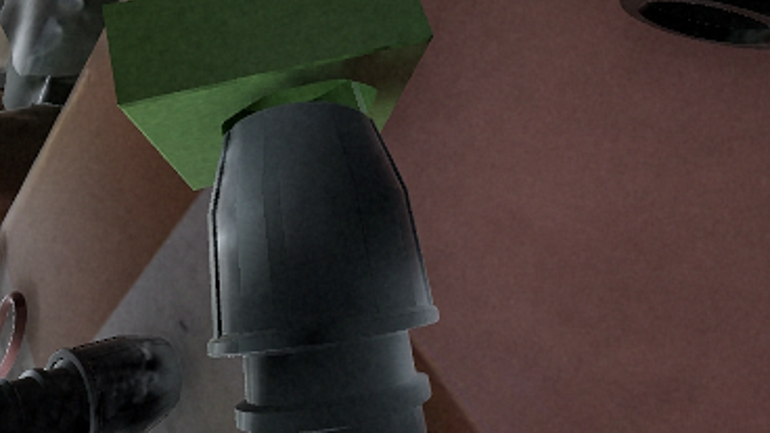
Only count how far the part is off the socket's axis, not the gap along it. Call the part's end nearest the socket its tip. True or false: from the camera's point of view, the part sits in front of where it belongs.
True
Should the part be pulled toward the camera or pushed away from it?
pushed
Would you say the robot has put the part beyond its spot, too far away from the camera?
No
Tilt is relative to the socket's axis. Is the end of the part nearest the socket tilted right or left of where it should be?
right
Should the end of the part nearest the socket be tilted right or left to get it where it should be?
left
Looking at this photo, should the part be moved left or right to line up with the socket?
It should be moved right.
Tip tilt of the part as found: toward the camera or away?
As found, the tip is tilted 3° away from the camera.
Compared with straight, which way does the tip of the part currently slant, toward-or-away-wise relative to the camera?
Away from the camera
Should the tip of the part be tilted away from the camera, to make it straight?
No
